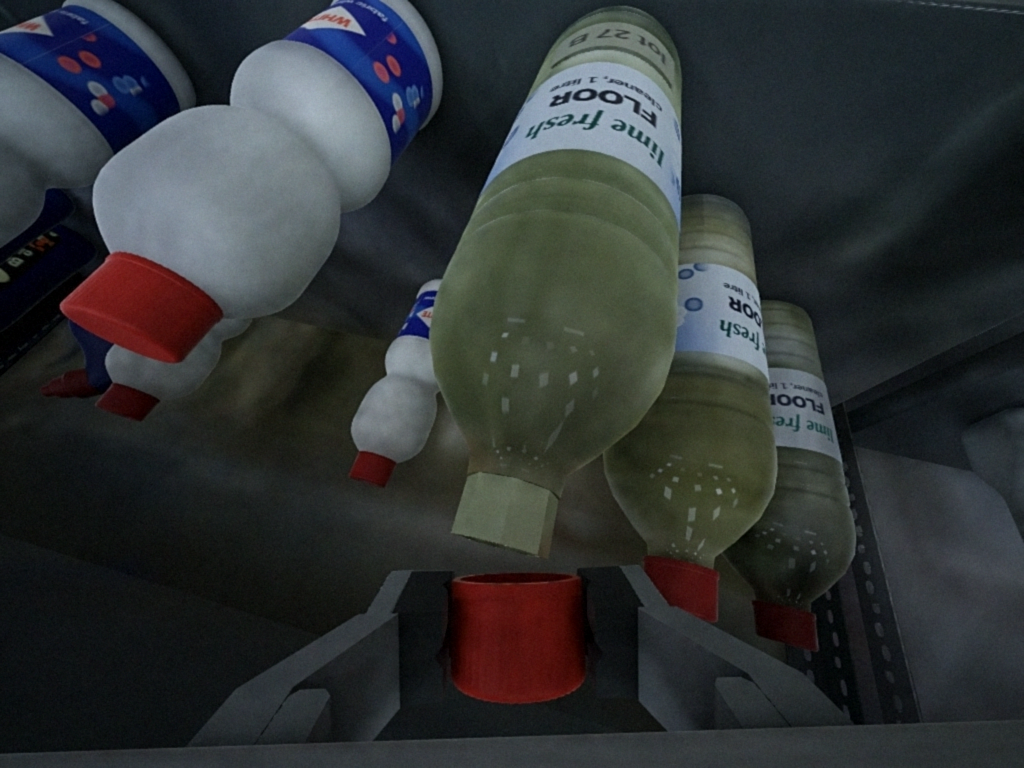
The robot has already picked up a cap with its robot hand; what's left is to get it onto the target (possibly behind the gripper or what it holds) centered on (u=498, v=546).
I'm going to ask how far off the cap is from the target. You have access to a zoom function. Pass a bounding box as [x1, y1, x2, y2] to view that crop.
[430, 488, 710, 768]
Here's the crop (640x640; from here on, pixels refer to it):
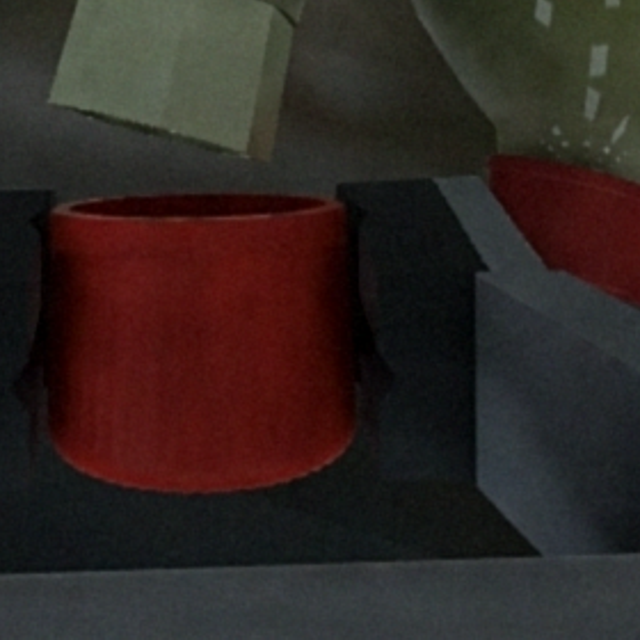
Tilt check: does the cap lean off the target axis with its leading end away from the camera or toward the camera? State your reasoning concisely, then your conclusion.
If it were straight, the cap would be seen about 91° from end-on
It's seen about 95° from end-on
Its rear end leans 95 - 91 = 4° away from the camera, so its leading end points toward the camera
=> Toward
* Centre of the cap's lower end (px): [197, 204]
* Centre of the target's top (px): [156, 132]
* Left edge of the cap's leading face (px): [49, 207]
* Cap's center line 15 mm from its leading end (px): [201, 381]
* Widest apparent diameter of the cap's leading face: 300 px
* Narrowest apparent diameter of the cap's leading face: 28 px
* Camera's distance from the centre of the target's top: 9.6 cm
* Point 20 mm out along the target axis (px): [104, 349]
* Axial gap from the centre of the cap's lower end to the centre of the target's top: 5.6 mm
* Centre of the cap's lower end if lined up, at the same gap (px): [142, 188]
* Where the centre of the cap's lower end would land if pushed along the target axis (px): [209, 146]
